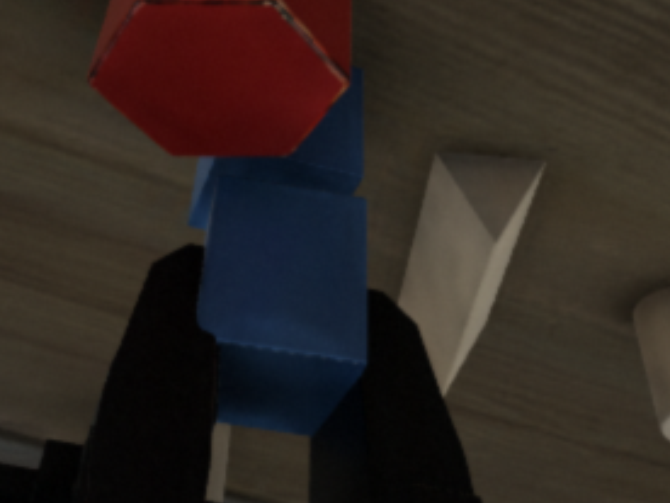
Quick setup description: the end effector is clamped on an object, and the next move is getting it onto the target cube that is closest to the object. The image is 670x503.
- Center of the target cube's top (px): (271, 202)
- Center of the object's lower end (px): (280, 228)
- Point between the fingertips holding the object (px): (265, 315)
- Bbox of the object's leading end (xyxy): [200, 171, 368, 279]
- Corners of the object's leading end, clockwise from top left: (218, 171), (368, 196), (336, 279), (200, 257)
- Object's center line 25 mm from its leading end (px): (269, 362)
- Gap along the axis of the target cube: 11.4 mm
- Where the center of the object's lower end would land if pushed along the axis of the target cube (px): (284, 177)
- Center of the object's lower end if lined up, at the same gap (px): (267, 253)
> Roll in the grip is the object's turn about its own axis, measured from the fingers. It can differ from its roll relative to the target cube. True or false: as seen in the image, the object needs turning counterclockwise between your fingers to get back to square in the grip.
False
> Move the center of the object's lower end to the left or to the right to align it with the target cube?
Left
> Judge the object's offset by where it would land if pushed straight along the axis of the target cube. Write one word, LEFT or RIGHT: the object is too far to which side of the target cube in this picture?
RIGHT
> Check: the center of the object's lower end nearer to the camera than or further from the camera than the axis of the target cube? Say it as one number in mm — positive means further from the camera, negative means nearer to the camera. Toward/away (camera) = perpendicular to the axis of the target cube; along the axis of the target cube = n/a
-9.0
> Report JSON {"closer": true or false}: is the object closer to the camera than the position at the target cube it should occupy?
{"closer": true}
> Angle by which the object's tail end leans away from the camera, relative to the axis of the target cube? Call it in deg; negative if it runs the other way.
0
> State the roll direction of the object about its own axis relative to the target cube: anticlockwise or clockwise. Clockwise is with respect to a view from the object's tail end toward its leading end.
Anticlockwise
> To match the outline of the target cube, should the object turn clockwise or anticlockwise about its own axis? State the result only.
Clockwise
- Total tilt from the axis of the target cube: 0 degrees
